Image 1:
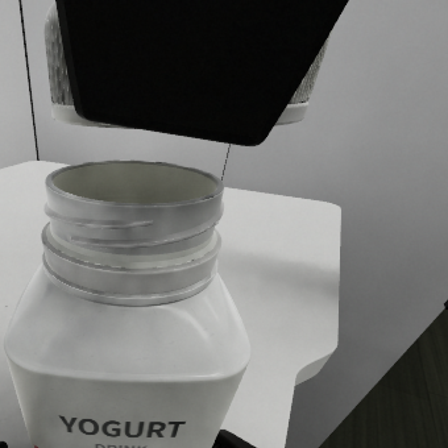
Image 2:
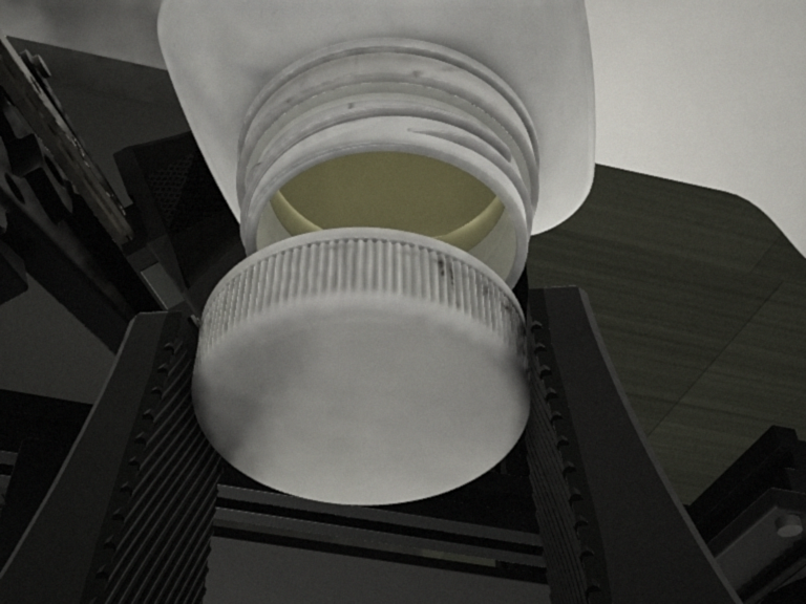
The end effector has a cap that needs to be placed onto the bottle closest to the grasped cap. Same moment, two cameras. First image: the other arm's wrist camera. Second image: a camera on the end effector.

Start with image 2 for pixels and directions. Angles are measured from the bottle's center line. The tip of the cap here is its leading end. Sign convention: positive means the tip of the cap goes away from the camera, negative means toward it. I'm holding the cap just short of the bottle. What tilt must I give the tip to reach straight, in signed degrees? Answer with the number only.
-2
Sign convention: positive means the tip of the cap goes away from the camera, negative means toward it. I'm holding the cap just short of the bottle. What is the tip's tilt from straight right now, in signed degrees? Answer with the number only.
2
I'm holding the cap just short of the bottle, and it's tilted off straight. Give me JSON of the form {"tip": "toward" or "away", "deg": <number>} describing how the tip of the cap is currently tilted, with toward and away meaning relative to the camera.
{"tip": "away", "deg": 2}
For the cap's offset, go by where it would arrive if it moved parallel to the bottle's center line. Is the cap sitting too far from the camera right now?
Yes
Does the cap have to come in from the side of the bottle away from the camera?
Yes
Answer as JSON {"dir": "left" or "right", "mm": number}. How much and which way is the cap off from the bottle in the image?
{"dir": "left", "mm": 2.4}
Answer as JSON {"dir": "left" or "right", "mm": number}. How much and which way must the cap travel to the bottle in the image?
{"dir": "right", "mm": 2.4}
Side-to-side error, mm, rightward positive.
-2.4 mm
